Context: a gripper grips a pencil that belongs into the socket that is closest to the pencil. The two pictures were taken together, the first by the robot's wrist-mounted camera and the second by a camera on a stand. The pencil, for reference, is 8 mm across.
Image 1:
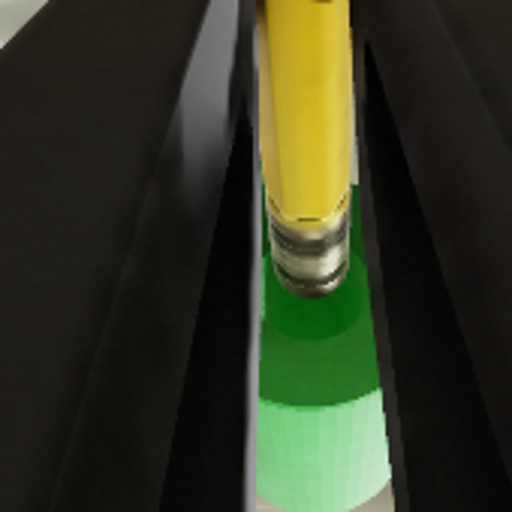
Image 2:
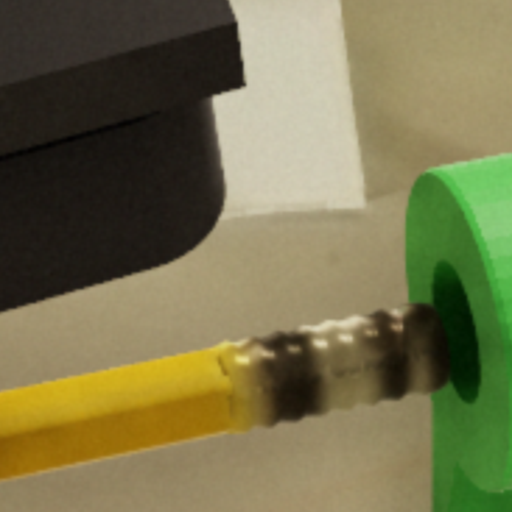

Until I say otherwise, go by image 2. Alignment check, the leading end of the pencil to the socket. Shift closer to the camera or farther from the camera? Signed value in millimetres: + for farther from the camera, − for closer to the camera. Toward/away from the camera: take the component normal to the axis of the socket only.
-1.3
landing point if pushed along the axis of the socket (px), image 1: x=311, y=274
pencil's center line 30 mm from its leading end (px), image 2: x=91, y=418
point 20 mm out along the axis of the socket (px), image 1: x=307, y=203
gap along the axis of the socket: 1.4 mm
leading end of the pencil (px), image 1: x=311, y=269
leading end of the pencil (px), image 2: x=437, y=344
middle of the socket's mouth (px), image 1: x=310, y=286
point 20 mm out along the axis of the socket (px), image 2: x=226, y=378
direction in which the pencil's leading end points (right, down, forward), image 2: [0.93, -0.20, 0.31]
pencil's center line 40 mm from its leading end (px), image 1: x=300, y=51
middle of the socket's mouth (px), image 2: x=456, y=331
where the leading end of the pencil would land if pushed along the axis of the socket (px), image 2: x=453, y=341
